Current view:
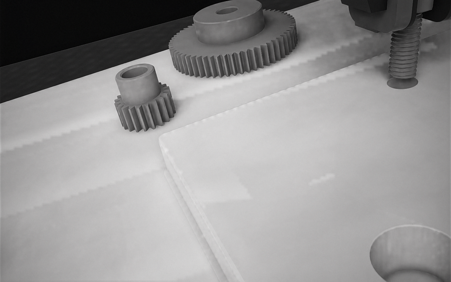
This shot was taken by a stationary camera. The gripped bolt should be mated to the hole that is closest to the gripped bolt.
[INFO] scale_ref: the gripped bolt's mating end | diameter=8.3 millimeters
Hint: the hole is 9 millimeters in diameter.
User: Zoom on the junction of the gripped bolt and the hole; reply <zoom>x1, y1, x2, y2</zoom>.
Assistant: <zoom>330, 0, 440, 110</zoom>
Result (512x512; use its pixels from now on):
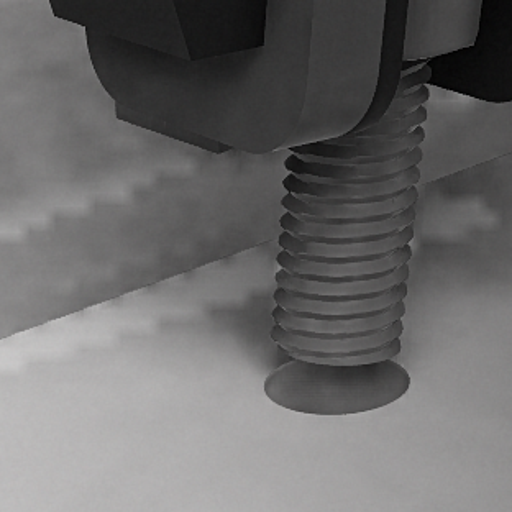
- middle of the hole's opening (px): (336, 381)
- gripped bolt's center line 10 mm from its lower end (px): (348, 198)
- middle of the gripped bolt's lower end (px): (334, 344)
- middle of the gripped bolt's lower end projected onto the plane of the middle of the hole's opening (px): (334, 378)
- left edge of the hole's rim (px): (265, 384)
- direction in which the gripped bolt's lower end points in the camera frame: [0.09, 0.88, 0.47]
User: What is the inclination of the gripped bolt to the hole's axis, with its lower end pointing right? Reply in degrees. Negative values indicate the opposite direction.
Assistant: -4.7
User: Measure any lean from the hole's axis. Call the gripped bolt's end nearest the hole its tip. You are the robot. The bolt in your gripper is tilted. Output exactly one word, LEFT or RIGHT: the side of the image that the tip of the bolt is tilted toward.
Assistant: LEFT
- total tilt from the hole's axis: 7.0°
